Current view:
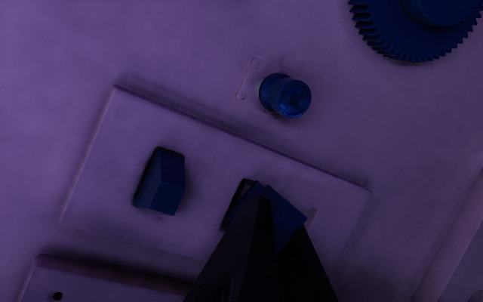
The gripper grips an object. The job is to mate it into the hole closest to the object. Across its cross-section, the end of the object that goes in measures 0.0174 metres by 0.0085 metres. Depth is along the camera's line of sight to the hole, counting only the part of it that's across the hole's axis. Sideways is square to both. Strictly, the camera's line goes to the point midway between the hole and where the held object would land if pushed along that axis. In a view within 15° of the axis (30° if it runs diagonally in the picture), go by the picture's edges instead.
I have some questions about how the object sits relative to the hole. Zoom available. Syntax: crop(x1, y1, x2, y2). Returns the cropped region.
crop(200, 160, 310, 270)
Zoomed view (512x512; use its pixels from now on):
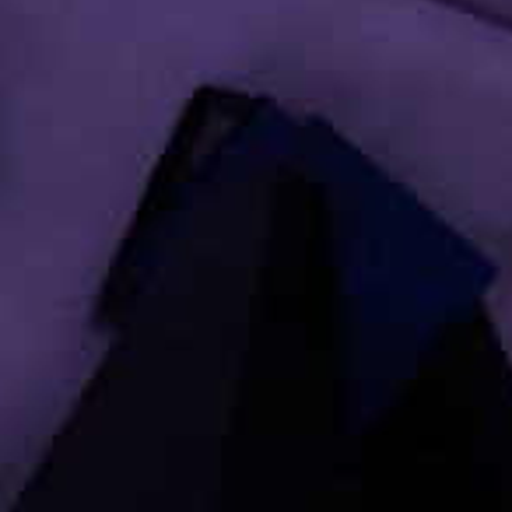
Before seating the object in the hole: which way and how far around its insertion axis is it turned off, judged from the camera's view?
clockwise 17°
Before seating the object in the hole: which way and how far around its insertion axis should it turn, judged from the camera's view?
counterclockwise 17°
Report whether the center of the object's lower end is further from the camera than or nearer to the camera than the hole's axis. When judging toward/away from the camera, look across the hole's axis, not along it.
nearer
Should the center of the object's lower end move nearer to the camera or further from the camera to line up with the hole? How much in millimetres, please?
further, 2.5 mm
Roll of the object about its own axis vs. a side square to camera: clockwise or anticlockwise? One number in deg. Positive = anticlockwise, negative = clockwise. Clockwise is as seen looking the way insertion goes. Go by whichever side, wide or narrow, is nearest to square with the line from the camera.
7
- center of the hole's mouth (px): (212, 227)
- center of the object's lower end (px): (228, 202)
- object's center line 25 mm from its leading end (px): (355, 338)
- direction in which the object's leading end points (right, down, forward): [-0.34, -0.28, 0.90]
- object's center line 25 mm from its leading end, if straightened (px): (357, 341)
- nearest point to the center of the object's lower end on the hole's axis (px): (224, 240)
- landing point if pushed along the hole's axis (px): (216, 189)
